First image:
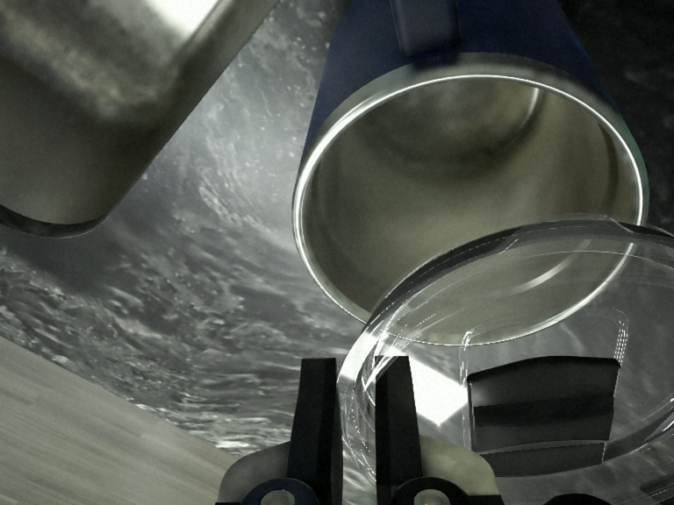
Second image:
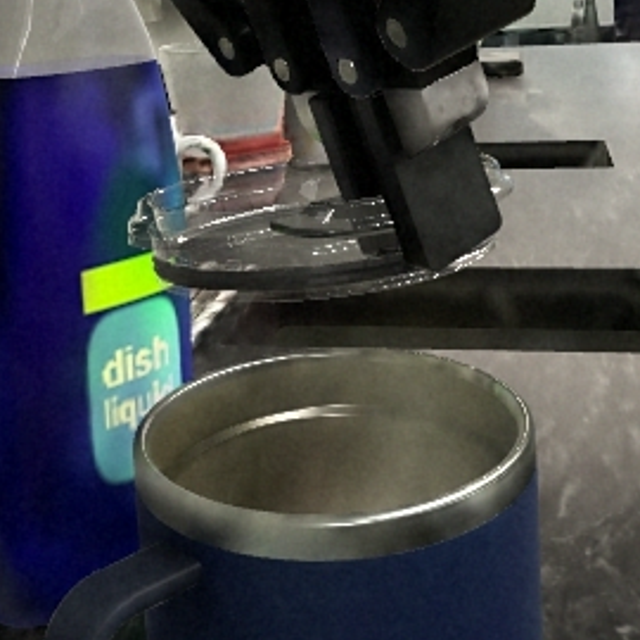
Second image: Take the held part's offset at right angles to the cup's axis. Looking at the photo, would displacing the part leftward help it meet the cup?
Yes
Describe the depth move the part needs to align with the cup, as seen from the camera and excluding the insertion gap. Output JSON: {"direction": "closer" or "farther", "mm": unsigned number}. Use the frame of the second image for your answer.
{"direction": "closer", "mm": 17}
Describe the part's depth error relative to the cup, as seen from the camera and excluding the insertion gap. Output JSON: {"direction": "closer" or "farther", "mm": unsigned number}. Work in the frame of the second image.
{"direction": "farther", "mm": 17}
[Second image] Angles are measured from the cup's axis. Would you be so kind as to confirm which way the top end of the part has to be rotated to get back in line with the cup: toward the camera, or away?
Toward
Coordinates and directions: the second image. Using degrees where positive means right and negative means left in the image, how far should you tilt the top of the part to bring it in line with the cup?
3°
